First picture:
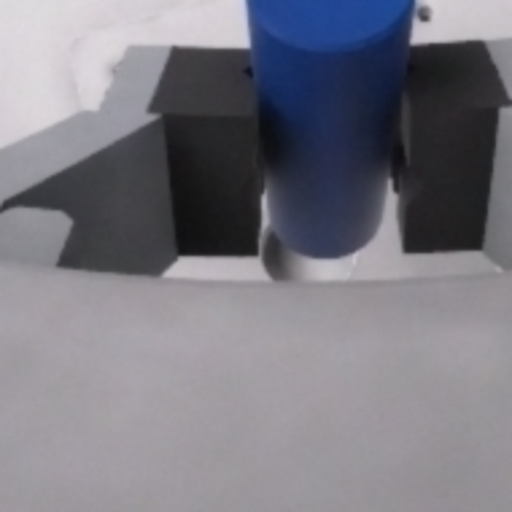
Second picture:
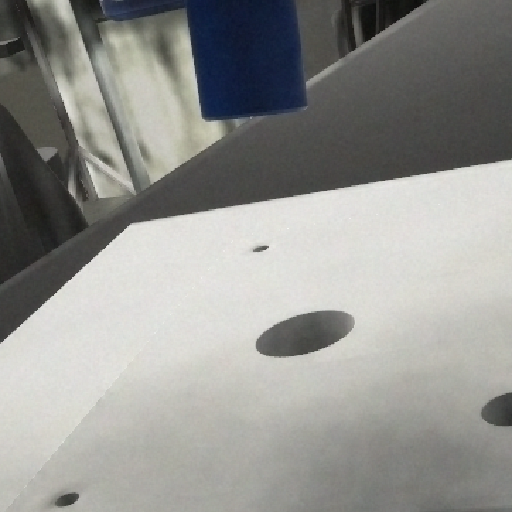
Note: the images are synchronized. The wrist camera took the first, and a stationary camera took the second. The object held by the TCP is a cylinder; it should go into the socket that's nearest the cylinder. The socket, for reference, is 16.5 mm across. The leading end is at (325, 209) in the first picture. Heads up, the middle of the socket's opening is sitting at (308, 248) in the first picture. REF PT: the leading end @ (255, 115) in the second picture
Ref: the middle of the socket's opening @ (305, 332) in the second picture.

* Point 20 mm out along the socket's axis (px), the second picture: (272, 216)
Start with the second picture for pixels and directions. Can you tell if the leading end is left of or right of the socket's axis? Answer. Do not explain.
Right
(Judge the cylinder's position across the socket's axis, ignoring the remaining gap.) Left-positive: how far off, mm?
-1.8 mm
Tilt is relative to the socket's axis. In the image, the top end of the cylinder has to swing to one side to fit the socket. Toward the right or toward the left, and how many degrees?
Toward the left, 8.6°
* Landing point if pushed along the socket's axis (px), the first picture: (322, 248)
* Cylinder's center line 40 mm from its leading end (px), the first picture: (330, 39)
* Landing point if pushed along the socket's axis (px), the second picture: (316, 333)
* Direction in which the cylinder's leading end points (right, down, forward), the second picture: [0.10, 0.94, 0.33]
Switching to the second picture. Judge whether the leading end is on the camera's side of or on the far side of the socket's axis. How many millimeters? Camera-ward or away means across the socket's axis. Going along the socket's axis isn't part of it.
Camera's side, 1.6 mm
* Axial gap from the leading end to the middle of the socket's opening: 35.5 mm
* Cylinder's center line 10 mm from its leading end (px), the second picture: (246, 42)
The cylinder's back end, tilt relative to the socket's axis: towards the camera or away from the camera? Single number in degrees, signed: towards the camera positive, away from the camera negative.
-9.8
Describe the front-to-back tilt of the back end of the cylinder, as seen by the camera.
Leaning away from the camera
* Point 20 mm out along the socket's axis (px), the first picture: (308, 229)
